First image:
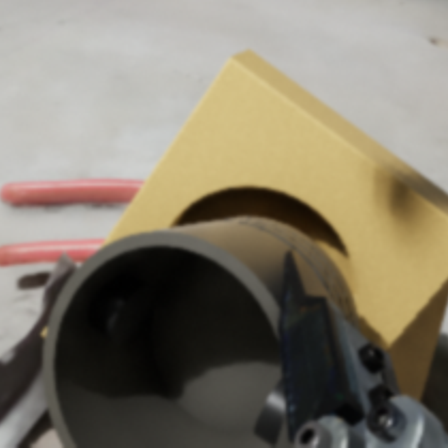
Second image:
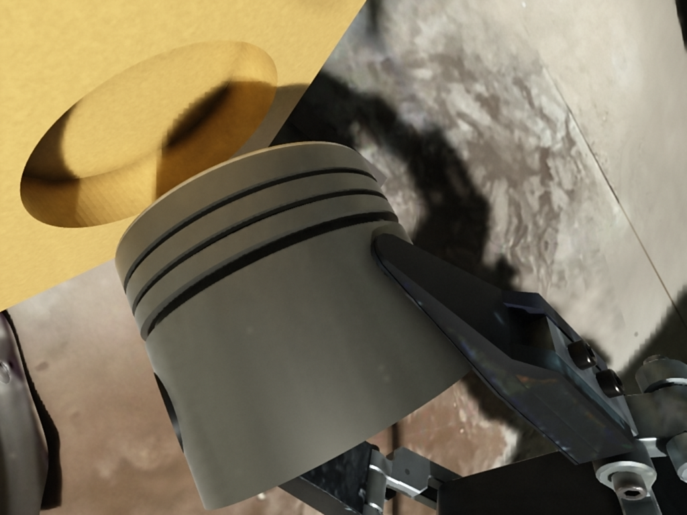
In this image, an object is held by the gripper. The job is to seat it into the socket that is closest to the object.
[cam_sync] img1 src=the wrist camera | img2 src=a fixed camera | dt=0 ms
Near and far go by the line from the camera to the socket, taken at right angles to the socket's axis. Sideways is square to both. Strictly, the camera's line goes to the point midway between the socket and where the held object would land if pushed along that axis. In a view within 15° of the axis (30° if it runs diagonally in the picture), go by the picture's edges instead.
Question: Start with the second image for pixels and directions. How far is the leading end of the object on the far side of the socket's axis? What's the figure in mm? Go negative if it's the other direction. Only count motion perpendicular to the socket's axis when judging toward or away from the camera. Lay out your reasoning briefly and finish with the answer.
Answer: The second image: leading end at (253, 224), socket at (169, 146)
The first image: leading end at (251, 328), socket at (253, 285)
Let g be the gap along the axis, d the offset away from the second image's camera, and s the offset to the right in the second image
s ≈ 4.7 mm
In the second image it looks 24.2 mm out along the axis: 0.91 g + 0.41 d - 0.01 s = 24.2
In the first image it looks 10.6 mm out along the axis: 0.42 g + 0.83 d - 0.36 s = 10.6
Solving: g = 25.9 mm, d = 1.7 mm
=> 1.7

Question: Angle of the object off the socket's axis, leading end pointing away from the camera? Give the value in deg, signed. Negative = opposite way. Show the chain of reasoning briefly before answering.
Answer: If it were straight, the object would be seen about 79° from end-on
It's seen about 67° from end-on
Its rear end leans 79 - 67 = 12° nearer to the camera, so its leading end points further from the camera
=> 12

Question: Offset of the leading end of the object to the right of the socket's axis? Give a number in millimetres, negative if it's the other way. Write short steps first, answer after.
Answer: Leading end at (253, 224), socket at (169, 146)
Gap along the axis ≈ 25.9 mm
Pushed straight in, it lands at (187, 138)
Its miss has a component of 20.0 px to the right
Scale that way ≈ 4.27 px/mm
Offset = 20.0 / 4.27 = 4.7 mm
=> 4.7

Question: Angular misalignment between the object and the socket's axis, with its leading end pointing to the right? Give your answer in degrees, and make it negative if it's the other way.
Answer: 11
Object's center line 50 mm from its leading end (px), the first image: (163, 377)
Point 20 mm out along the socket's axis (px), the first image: (239, 312)
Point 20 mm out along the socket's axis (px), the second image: (220, 214)
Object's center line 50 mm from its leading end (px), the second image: (347, 423)
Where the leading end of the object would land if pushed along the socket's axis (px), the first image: (267, 291)

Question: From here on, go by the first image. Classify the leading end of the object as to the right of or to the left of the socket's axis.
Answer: Right

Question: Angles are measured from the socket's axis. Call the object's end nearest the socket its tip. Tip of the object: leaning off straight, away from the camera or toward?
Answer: Away
